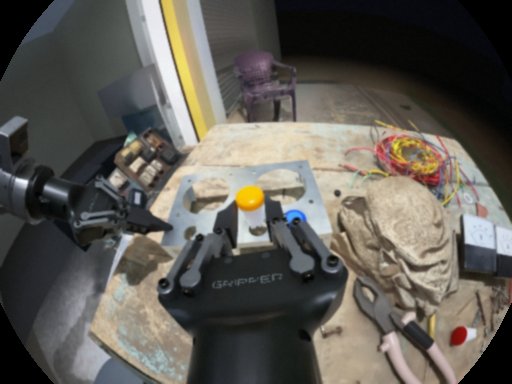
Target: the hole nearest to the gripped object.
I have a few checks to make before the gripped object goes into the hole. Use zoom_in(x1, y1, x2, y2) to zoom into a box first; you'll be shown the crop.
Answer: zoom_in(210, 160, 310, 260)
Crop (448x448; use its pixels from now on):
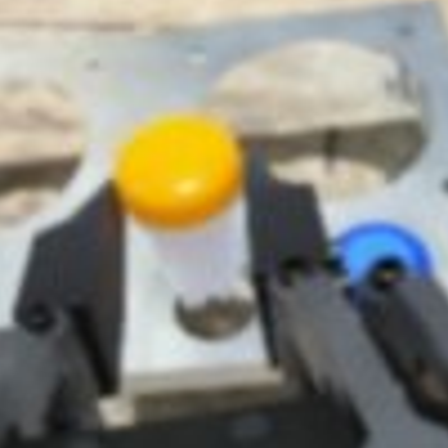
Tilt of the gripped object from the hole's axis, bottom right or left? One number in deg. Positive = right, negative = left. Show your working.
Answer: Bottom at (209, 288)
50 mm back along its center line: (173, 151)
If it were straight, that would be at (178, 150)
The difference has a component of 4.7 px left
At about 4.79 px/mm, that's 4.7 / 4.79 = 1.0 mm
Its upper end leans asin(1.0 / 50) = 1° that way, so its bottom points right
=> 1
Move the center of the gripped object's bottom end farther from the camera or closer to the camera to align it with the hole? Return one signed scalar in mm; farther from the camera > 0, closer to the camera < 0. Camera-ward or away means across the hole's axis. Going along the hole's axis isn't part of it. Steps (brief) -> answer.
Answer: Bottom at (209, 288), hole at (215, 305)
Gap along the axis ≈ 2.9 mm
Pushed straight in, it lands at (210, 294)
Its miss has a component of 11.2 px farther from the camera
Scale that way ≈ 3.21 px/mm
Offset = 11.2 / 3.21 = 3.5 mm
=> -3.5
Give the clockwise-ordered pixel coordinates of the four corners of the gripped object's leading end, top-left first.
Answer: (178, 278), (229, 263), (241, 298), (187, 313)
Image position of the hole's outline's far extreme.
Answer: (208, 272)
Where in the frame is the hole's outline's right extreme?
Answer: (257, 295)
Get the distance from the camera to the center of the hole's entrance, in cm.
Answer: 21.8 cm
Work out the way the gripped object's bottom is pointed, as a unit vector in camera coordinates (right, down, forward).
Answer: [0.15, 0.70, 0.70]
